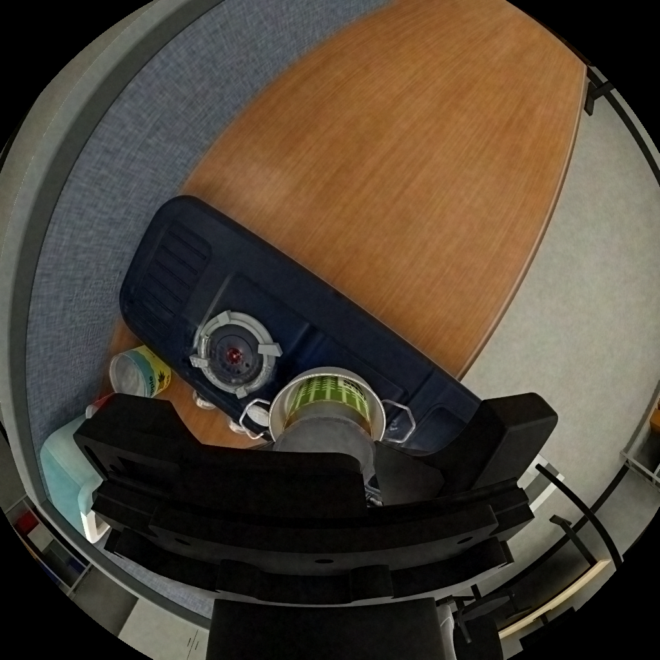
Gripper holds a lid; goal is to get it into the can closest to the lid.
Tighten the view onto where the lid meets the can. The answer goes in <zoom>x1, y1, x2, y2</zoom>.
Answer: <zoom>250, 320, 430, 500</zoom>
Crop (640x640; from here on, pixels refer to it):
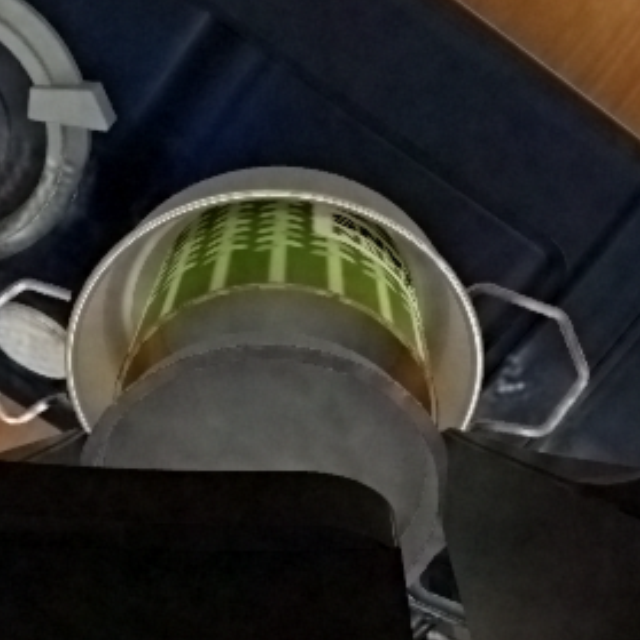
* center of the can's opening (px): [274, 426]
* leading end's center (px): [265, 474]
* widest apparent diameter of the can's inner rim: 313 px
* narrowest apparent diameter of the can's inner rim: 251 px
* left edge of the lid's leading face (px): [99, 463]
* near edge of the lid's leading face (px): [274, 329]
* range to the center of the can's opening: 18.1 cm
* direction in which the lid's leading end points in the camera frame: [-0.03, -0.11, 0.99]
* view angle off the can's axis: 34 degrees
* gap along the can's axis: 15.8 mm
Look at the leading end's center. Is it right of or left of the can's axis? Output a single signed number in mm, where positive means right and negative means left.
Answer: -1.2
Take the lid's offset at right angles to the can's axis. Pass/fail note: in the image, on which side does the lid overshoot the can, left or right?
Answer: Left
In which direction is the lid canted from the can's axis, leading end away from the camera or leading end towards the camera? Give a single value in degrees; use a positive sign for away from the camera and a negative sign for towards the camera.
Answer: 4
